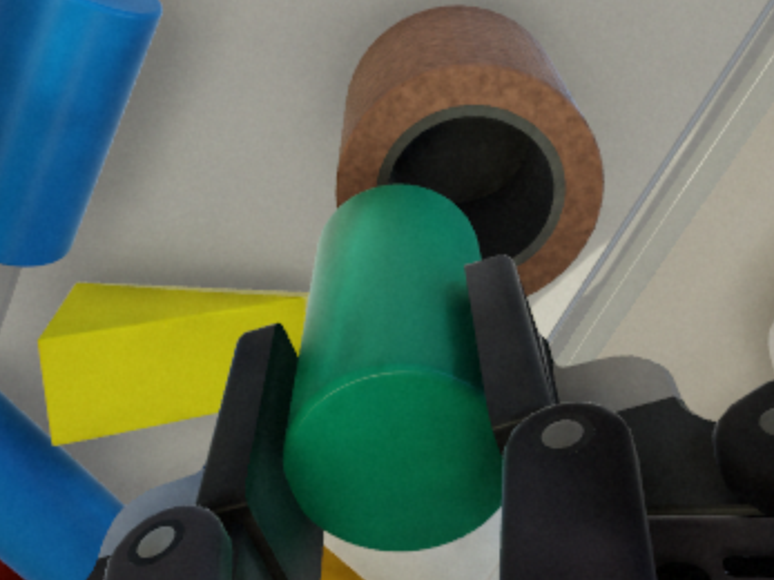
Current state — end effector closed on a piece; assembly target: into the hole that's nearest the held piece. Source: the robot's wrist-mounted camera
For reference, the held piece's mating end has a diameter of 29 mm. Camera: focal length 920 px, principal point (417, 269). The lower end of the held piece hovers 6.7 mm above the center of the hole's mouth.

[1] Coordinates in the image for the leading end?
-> (397, 255)

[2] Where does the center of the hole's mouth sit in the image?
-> (470, 196)

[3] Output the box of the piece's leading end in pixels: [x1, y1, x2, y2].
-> [316, 181, 478, 324]

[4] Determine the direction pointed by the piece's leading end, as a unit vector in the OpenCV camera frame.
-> [-0.02, -0.46, 0.89]

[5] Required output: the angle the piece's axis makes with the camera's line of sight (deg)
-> 26°

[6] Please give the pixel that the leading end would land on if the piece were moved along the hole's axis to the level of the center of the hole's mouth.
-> (397, 238)

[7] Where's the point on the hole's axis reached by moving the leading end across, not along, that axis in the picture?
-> (473, 212)

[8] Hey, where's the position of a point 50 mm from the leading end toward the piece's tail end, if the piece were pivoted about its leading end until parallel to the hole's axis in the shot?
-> (402, 431)

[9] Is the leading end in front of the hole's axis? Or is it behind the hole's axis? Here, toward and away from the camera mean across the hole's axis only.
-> Behind

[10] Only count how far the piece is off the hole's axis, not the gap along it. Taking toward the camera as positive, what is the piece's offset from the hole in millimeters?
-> -6.9 mm

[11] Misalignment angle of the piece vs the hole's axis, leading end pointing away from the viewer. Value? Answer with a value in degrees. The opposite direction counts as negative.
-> 1

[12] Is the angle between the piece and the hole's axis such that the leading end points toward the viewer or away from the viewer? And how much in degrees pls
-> Away, 1°
